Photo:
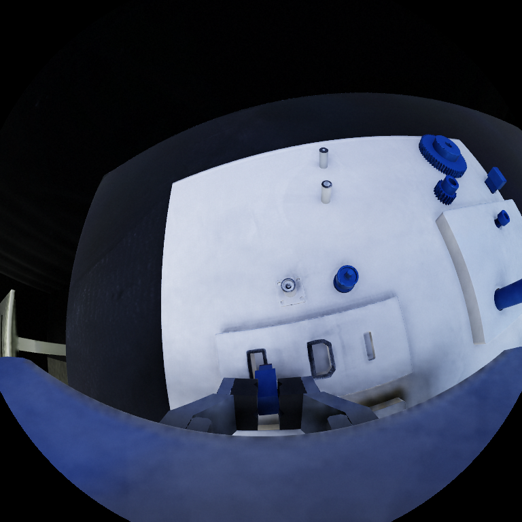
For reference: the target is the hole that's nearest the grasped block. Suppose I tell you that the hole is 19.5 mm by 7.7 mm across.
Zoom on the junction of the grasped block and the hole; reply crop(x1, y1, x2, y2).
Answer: crop(210, 340, 310, 440)
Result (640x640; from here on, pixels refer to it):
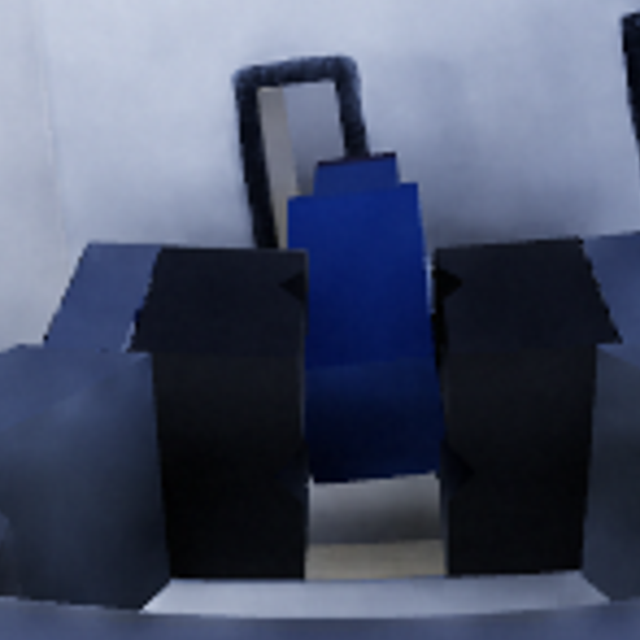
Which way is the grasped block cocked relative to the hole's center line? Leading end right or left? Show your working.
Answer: Leading end at (371, 253)
20 mm back along its center line: (372, 374)
If it were straight, that would be at (316, 311)
The difference has a component of 53.6 px right
At about 14.63 px/mm, that's 53.6 / 14.63 = 3.7 mm
Its tail end leans asin(3.7 / 20) = 11° that way, so its leading end points left
Final answer: left
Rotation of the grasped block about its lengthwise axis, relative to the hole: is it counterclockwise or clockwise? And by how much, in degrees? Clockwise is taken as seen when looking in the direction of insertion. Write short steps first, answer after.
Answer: Across its leading end, its midline runs from (332, 258) to (410, 248)
Matched to the hole, that would run from (332, 259) to (410, 247)
So it's rolled about 2° clockwise
Final answer: 2 deg clockwise
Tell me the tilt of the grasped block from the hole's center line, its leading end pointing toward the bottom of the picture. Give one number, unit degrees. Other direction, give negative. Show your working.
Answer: Leading end at (371, 253)
20 mm back along its center line: (372, 374)
If it were straight, that would be at (316, 311)
The difference has a component of 63.5 px toward the bottom of the picture
At about 13.32 px/mm, that's 63.5 / 13.32 = 4.8 mm
Its tail end leans asin(4.8 / 20) = 14° that way, so its leading end points toward the top of the picture
Final answer: -14
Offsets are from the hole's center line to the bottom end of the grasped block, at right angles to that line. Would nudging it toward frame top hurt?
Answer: No
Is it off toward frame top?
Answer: No
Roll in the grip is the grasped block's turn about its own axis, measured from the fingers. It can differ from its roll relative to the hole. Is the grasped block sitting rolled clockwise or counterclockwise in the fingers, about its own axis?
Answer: counterclockwise
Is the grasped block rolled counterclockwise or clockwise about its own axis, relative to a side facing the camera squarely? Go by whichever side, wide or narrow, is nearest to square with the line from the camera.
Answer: counterclockwise
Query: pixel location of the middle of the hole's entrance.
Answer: (308, 185)
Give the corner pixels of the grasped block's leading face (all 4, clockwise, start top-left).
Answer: (315, 161), (396, 151), (424, 339), (347, 349)
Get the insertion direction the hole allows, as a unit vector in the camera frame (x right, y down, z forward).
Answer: [0.22, 0.36, 0.91]
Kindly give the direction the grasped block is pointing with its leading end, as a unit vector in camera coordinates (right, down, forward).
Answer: [0.03, 0.14, 0.99]
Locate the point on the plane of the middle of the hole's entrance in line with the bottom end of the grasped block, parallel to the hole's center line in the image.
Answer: (393, 230)
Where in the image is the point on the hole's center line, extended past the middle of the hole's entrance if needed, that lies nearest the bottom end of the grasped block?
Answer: (278, 204)
